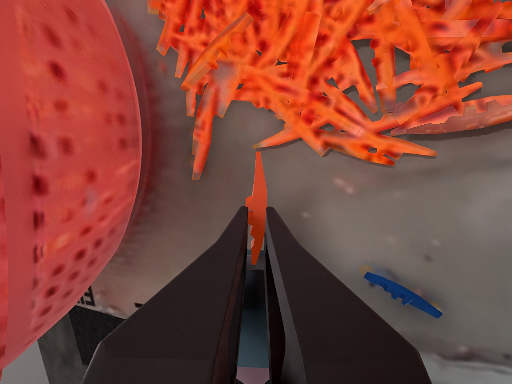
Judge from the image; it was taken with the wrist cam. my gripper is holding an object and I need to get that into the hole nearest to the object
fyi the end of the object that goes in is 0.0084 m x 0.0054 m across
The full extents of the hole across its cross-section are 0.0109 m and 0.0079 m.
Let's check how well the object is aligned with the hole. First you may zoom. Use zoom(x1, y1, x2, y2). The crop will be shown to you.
zoom(200, 180, 310, 290)
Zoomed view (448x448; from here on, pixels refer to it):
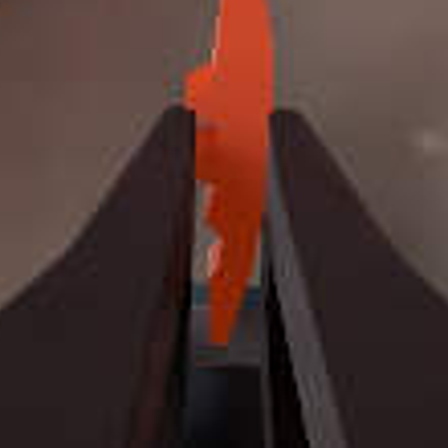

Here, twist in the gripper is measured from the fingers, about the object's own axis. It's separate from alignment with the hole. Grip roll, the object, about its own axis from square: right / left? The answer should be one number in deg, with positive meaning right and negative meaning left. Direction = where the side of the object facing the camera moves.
1

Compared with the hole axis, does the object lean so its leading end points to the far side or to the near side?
near side

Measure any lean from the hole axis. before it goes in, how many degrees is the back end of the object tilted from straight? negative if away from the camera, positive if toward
-9°

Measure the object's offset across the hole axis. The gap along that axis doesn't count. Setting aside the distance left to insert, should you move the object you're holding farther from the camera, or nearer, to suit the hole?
Farther

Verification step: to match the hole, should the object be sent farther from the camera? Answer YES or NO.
YES

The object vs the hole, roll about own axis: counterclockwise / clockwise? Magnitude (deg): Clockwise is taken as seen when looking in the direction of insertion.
counterclockwise, 2°
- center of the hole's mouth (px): [221, 335]
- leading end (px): [219, 328]
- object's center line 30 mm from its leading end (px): [235, 73]
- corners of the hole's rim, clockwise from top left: [174, 306], [271, 311], [271, 365], [169, 360]
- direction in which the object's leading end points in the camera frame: [-0.06, 0.91, 0.40]
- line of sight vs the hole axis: 44°
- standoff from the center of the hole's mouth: 3.1 mm
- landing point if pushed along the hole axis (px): [218, 349]
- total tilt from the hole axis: 9°
